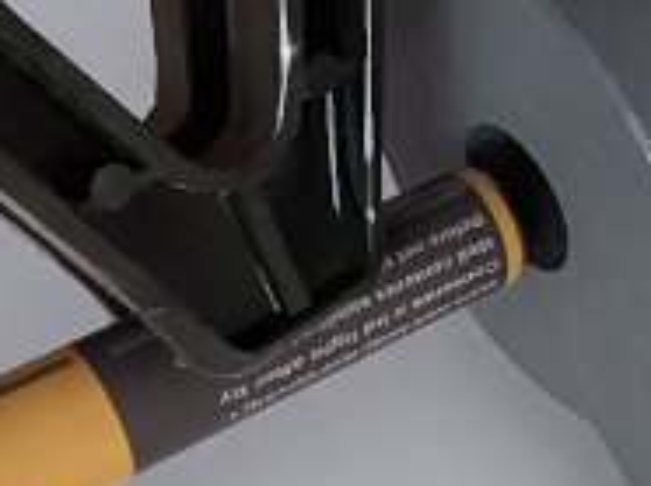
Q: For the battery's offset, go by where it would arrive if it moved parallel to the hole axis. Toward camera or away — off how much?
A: 3.4 mm away from the camera.
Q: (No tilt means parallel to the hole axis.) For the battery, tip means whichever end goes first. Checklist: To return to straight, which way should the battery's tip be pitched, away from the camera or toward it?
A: The tip should be pitched 2.0° toward the camera.
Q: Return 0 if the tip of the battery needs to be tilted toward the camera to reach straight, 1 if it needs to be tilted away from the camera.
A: 0
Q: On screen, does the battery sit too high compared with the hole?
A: No
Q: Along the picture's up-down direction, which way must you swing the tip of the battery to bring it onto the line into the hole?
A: Upward
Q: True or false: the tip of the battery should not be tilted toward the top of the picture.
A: False
